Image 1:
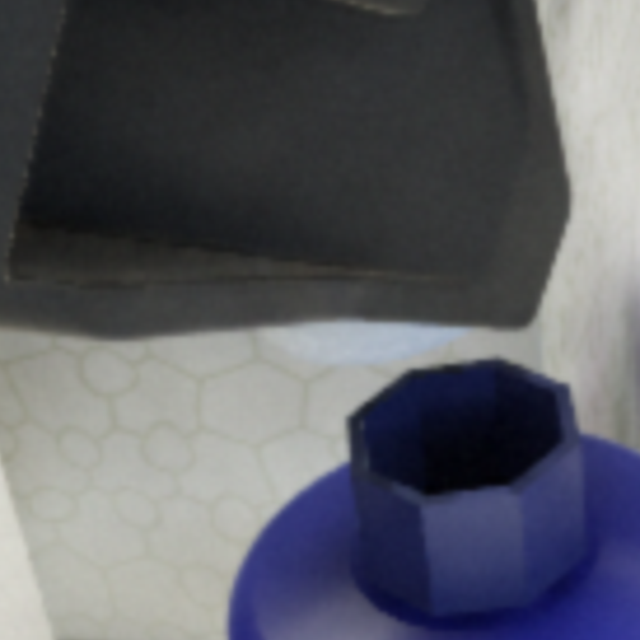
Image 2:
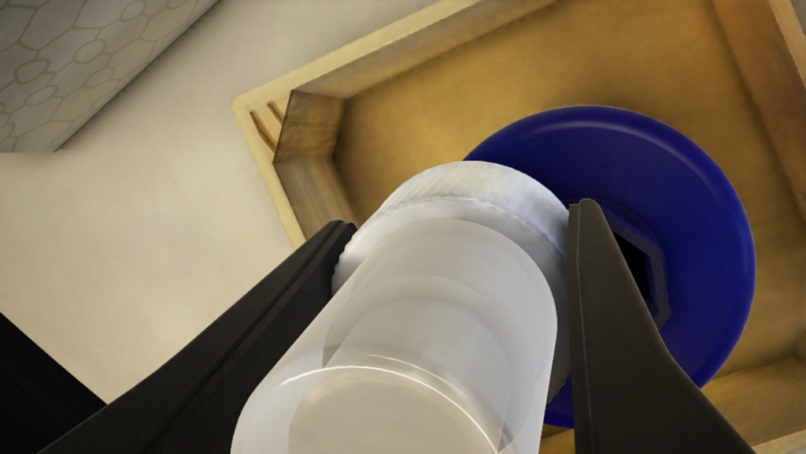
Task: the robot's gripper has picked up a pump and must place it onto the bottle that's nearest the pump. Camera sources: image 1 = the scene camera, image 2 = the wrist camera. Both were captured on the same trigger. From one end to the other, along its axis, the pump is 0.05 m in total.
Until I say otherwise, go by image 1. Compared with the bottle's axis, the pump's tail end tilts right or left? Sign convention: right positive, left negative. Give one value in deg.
-9
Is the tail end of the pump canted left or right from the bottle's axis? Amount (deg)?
Left, 9 deg
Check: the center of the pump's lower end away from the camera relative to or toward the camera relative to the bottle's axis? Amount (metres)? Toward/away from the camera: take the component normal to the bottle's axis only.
Away, 0.0137 m
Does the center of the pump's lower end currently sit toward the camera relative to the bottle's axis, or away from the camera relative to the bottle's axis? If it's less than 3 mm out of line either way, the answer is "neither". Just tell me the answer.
Away
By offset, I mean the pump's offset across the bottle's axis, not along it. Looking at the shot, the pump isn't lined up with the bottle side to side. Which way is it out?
Left
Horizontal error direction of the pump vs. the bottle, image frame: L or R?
L
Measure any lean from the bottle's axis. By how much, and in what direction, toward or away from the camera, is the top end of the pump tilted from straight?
4° toward the camera
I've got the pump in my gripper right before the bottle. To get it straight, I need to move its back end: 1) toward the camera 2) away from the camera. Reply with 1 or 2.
2
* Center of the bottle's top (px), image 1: (460, 428)
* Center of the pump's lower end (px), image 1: (395, 266)
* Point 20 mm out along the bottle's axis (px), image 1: (441, 238)
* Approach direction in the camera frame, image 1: [0.19, 0.69, 0.70]
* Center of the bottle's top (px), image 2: (584, 295)
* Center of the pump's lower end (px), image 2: (473, 271)
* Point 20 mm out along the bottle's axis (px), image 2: (588, 327)
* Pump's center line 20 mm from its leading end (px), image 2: (445, 332)
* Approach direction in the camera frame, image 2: [0.18, -0.10, 0.98]
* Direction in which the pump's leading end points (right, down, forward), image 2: [0.22, -0.26, 0.94]
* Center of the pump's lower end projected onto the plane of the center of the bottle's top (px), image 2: (480, 261)
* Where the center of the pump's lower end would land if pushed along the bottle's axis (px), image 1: (404, 349)
